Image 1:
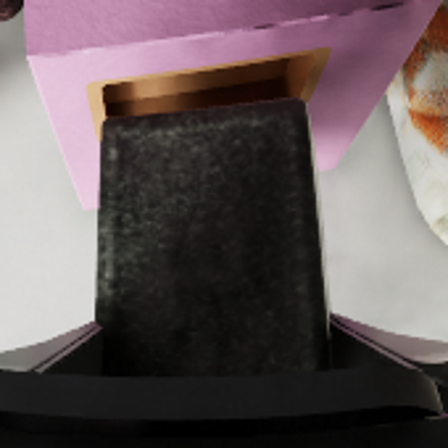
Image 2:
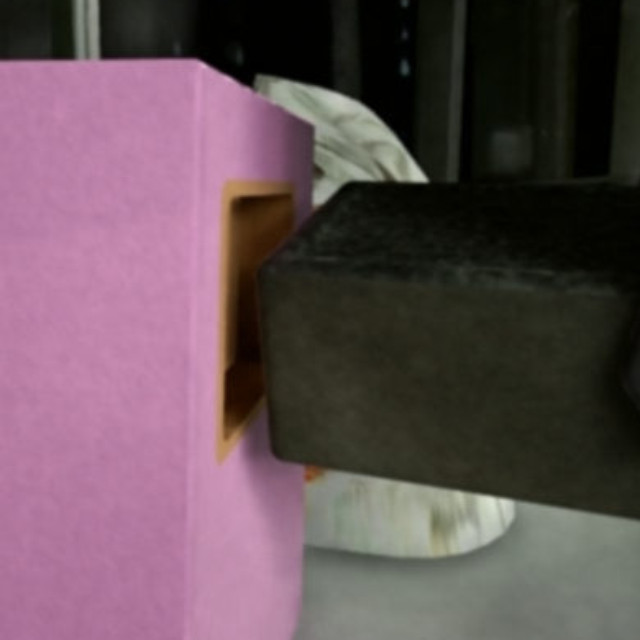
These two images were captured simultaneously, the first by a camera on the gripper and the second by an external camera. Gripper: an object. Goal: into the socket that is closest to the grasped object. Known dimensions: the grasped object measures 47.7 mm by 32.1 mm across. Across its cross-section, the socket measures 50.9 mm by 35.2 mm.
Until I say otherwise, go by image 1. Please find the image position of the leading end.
[213, 130]

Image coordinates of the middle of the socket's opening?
[207, 100]

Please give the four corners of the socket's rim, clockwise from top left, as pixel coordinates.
[100, 84], [318, 52], [293, 111], [109, 139]

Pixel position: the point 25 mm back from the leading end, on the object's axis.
[216, 228]

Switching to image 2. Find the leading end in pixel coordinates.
[308, 303]

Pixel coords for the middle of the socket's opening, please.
[264, 297]

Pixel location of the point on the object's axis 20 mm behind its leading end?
[427, 313]

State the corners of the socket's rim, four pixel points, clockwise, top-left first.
[227, 196], [293, 193], [288, 364], [222, 447]

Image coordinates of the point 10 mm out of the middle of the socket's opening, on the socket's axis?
[321, 300]

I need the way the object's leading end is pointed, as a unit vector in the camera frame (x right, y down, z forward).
[-0.93, -0.04, 0.37]

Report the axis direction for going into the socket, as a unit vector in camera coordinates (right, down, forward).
[-0.98, -0.04, 0.21]

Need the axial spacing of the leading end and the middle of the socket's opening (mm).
7.8

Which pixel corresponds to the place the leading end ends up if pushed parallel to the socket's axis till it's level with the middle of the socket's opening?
[264, 301]

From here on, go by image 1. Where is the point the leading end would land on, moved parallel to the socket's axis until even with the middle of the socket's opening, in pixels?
[207, 101]

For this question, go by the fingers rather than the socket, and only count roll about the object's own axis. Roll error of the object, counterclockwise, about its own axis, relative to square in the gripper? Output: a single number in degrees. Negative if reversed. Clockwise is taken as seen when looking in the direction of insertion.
11.4

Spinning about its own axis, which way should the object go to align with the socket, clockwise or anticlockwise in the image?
It should go clockwise.

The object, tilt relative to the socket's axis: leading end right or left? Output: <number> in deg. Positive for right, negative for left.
9.2

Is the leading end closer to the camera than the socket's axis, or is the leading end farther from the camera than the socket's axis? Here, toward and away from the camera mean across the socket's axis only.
farther

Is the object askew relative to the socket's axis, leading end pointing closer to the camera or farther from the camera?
farther

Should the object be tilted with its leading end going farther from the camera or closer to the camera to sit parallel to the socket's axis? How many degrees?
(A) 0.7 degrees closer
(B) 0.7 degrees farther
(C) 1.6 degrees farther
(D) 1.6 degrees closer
D

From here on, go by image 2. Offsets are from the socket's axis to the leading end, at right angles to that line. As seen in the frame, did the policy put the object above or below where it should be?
Below

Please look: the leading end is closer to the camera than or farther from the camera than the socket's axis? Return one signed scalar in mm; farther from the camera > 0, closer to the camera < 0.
0.1
